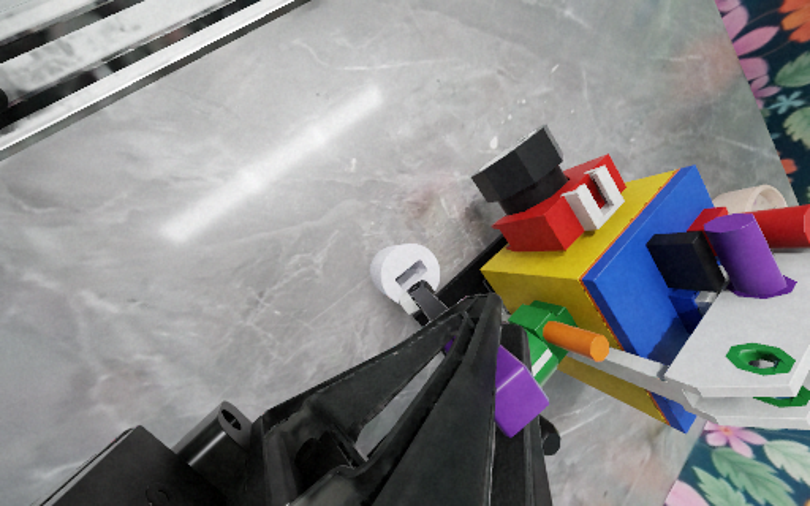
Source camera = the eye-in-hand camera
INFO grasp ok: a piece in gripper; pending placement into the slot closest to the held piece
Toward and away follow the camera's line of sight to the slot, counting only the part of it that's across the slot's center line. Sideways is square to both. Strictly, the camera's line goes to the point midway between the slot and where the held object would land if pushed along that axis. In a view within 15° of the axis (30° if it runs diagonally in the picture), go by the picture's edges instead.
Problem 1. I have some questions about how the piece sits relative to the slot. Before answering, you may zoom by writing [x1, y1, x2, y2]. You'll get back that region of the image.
[330, 200, 490, 360]
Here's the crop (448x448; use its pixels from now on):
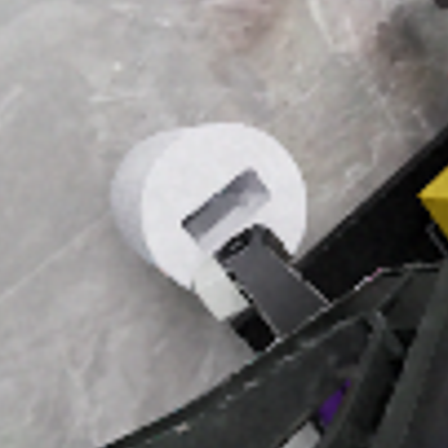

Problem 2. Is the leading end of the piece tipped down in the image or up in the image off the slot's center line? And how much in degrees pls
7.5° up

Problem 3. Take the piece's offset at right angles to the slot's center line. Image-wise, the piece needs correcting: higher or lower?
Higher

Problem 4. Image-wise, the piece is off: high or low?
Low

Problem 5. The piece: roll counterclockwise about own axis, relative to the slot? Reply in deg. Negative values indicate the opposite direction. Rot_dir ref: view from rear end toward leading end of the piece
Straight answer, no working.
0.1

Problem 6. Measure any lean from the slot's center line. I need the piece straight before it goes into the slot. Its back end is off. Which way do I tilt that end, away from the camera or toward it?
Away from the camera.

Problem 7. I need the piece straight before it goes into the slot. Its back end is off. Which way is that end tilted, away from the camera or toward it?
Toward the camera.

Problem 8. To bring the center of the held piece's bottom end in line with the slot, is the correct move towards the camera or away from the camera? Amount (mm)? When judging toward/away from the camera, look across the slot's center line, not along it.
5 mm towards

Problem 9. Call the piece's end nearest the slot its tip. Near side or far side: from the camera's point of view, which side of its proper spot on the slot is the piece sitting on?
Far side
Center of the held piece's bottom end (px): [234, 258]
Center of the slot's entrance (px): [227, 209]
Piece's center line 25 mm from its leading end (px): [258, 287]
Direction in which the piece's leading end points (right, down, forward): [-0.16, -0.08, 0.98]

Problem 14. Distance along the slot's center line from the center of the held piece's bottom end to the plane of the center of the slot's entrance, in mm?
Hard to tell from this far: about 0 to 12 mm. A closer look would settle it.
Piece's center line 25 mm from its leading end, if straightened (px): [272, 275]
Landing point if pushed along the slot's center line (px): [232, 257]
